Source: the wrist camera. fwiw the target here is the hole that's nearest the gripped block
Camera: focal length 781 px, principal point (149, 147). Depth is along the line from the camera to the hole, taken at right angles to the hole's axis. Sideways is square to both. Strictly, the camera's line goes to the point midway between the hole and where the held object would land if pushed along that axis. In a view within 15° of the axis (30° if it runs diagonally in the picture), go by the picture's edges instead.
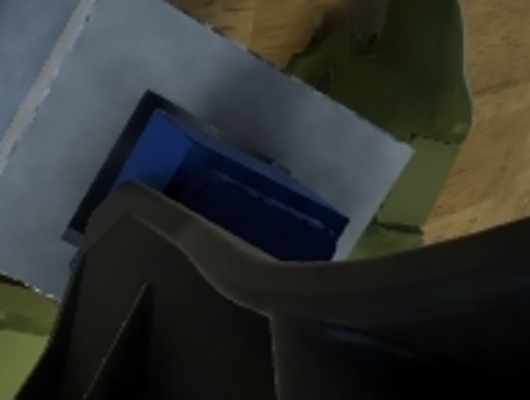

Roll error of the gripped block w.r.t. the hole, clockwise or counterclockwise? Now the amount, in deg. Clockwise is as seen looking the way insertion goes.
Counterclockwise, 1°
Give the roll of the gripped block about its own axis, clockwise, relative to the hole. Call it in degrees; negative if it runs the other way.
-1
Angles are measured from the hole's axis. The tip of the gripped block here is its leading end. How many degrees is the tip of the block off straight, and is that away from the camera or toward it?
8°, toward the camera
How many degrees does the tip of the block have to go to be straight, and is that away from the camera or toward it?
8°, away from the camera
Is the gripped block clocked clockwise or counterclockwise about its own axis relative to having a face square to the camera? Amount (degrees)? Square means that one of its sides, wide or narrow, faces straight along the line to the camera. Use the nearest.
Counterclockwise, 23°
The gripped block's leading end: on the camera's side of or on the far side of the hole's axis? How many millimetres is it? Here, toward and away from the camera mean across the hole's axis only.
Far side, 0.6 mm
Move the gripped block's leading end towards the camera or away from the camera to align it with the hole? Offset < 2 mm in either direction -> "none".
none
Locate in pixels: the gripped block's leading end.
(186, 221)
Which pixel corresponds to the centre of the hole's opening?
(177, 204)
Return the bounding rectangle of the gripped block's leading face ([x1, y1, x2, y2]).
[67, 106, 298, 324]
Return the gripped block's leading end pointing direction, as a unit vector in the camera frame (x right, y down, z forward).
[-0.27, -0.30, 0.92]
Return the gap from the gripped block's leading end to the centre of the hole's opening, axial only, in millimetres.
8.8 mm
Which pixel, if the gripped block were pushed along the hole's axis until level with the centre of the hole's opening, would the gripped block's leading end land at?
(177, 207)
